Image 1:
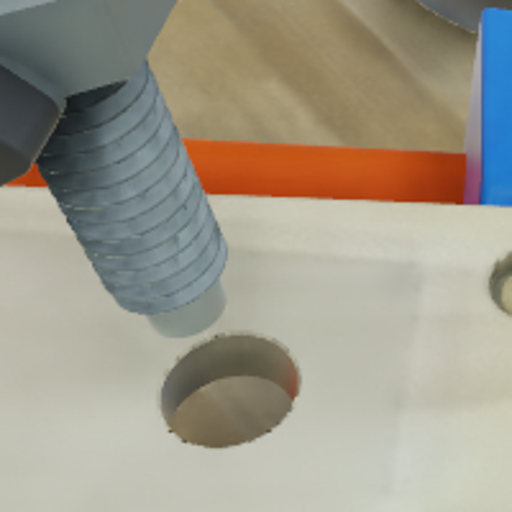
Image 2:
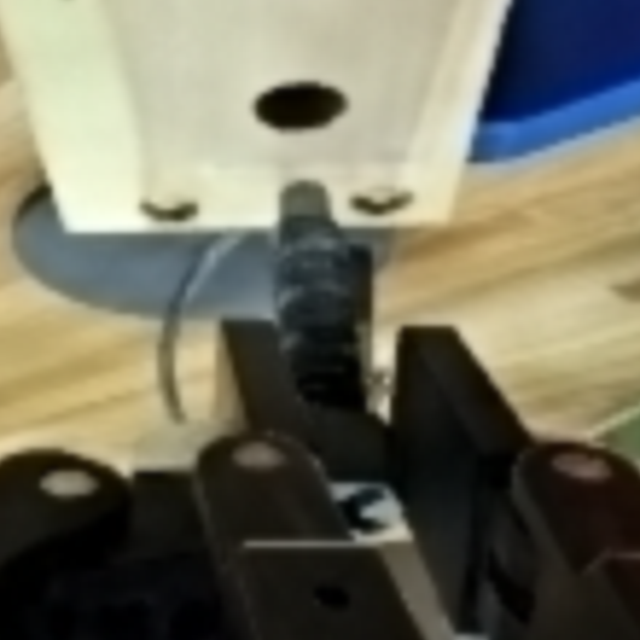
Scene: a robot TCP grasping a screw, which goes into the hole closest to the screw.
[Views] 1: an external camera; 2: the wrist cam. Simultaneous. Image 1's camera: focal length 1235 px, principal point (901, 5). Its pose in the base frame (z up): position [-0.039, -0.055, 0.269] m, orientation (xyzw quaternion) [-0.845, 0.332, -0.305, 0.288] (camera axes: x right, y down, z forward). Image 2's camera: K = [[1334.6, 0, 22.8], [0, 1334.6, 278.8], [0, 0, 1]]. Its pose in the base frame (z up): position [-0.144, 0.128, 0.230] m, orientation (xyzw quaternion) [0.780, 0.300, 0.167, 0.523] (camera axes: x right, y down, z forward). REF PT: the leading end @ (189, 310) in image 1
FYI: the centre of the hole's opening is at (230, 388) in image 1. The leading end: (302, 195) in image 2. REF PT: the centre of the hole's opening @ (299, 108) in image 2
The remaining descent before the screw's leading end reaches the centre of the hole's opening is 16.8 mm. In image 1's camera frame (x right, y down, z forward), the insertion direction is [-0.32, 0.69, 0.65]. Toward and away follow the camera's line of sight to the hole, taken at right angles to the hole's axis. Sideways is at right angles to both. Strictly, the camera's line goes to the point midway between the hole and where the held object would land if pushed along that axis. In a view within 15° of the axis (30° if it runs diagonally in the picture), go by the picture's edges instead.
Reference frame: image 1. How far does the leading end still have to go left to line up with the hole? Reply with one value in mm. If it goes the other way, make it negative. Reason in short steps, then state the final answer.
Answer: Leading end at (189, 310), hole at (230, 388)
Gap along the axis ≈ 16.8 mm
Pushed straight in, it lands at (196, 388)
Its miss has a component of 33.9 px left
Scale that way ≈ 10.15 px/mm
Offset = 33.9 / 10.15 = 3.3 mm
=> -3.3
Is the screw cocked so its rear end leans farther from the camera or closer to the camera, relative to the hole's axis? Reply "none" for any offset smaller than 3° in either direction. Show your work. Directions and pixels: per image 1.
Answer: Leading end at (189, 310)
30 mm back along its center line: (96, 121)
If it were straight, that would be at (173, 132)
The difference has a component of 23.6 px farther from the camera
At about 8.72 px/mm, that's 23.6 / 8.72 = 2.7 mm
Its rear end leans asin(2.7 / 30) = 5° that way, so its leading end points closer to the camera
=> farther
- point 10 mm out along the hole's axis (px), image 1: (228, 343)
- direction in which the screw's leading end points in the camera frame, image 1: [-0.11, 0.73, 0.68]
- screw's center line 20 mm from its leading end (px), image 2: (313, 306)
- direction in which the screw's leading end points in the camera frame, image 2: [0.05, -0.81, 0.58]
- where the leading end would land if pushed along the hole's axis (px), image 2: (299, 96)
